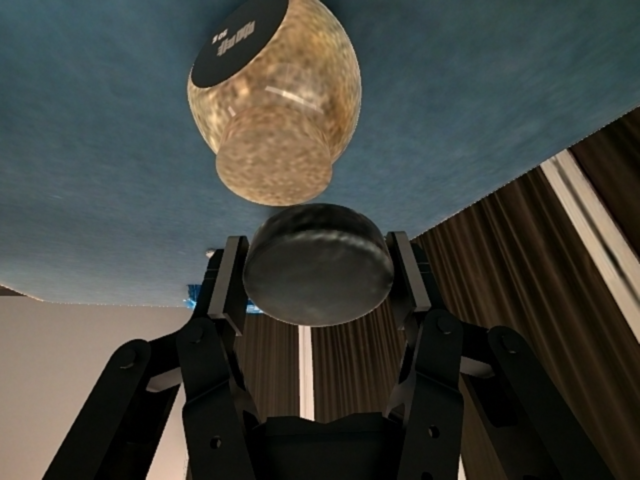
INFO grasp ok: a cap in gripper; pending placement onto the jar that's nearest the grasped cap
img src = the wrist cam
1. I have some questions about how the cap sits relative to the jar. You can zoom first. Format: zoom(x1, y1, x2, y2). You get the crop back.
zoom(150, 100, 420, 370)
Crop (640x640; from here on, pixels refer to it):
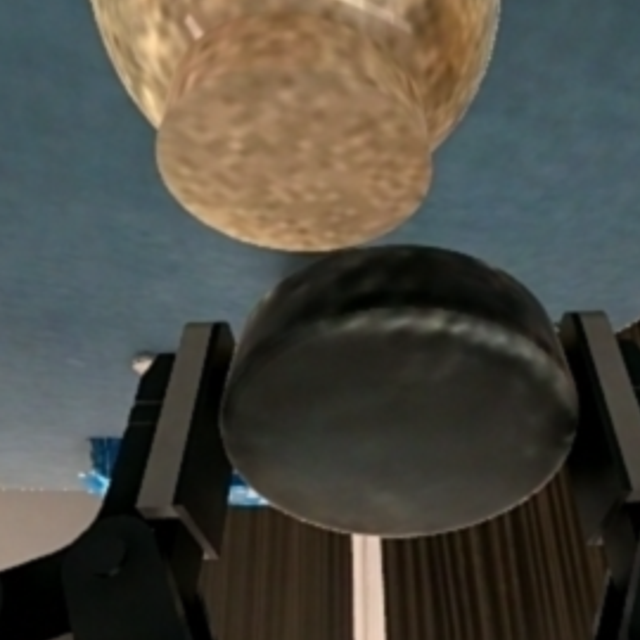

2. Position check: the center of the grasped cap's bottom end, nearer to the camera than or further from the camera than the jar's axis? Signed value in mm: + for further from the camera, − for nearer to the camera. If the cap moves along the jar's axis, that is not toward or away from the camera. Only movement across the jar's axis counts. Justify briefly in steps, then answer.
Leading end at (398, 380), jar at (299, 177)
Gap along the axis ≈ 38.4 mm
Pushed straight on, it lands at (390, 223)
Its miss has a component of 45.7 px further from the camera
Scale that way ≈ 2.92 px/mm
Offset = 45.7 / 2.92 = 15.7 mm
Answer: 15.7

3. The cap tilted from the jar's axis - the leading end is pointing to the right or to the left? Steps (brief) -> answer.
Leading end at (398, 380)
10 mm back along its center line: (399, 418)
If it were straight, that would be at (400, 428)
The difference has a component of 2.2 px to the left
At about 5.21 px/mm, that's 2.2 / 5.21 = 0.4 mm
Its rear end leans asin(0.4 / 10) = 2° that way, so its leading end points to the right
Answer: Right

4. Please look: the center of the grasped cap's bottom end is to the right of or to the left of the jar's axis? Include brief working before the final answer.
Leading end at (398, 380), jar at (299, 177)
Gap along the axis ≈ 38.4 mm
Pushed straight on, it lands at (390, 223)
Its miss has a component of 90.2 px to the right
Scale that way ≈ 4.65 px/mm
Offset = 90.2 / 4.65 = 19.4 mm
Answer: Right

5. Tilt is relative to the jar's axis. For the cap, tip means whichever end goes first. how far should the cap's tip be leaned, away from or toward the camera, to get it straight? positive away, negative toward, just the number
-24°

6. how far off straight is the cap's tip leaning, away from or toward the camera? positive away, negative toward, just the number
+24°

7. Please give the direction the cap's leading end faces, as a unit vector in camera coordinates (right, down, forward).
[-0.04, -0.65, 0.76]

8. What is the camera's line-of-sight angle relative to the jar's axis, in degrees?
50

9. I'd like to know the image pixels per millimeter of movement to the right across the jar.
5.0

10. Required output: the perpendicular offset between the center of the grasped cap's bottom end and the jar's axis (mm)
24.9
